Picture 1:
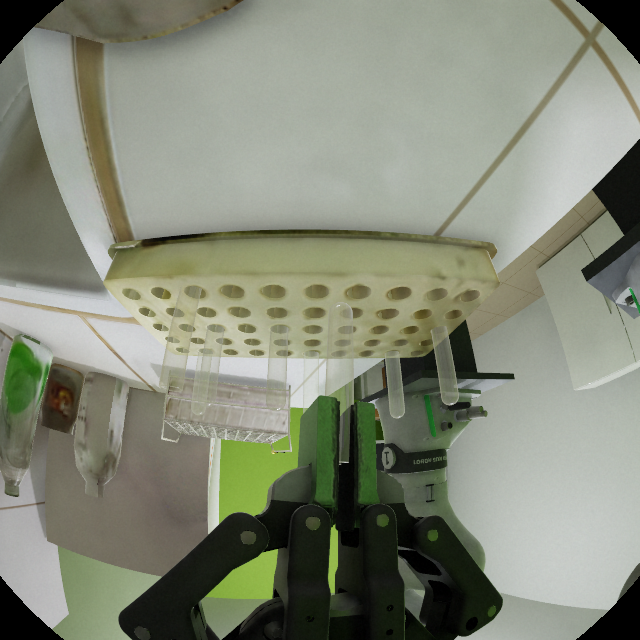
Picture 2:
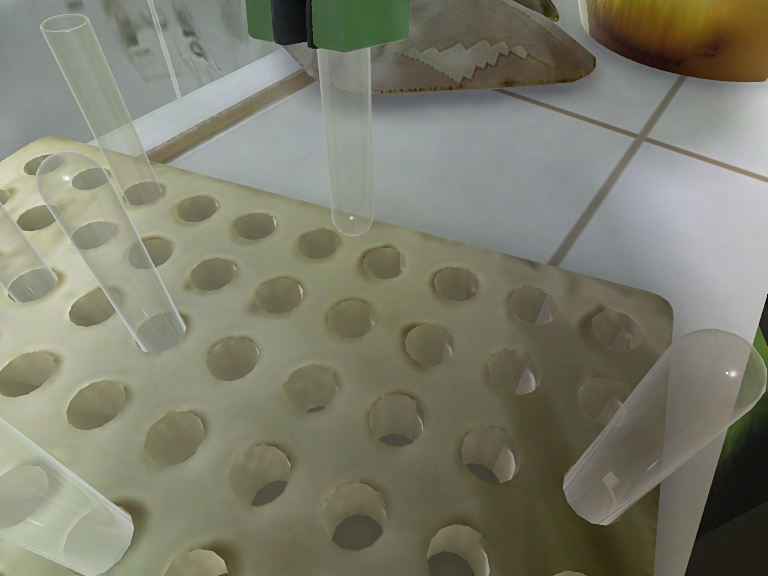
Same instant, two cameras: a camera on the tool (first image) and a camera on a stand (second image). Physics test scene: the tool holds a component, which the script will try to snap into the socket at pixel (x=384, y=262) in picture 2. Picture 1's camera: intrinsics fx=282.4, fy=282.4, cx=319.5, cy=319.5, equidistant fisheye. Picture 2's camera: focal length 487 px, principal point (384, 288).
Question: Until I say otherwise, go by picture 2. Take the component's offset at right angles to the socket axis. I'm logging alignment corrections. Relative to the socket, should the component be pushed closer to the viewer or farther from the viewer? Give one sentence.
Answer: It should be pushed closer to the viewer.
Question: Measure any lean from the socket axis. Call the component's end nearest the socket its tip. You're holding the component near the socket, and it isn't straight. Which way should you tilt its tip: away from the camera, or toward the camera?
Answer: away
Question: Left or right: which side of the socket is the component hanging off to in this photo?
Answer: left
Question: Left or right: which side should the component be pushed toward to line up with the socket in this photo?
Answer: right
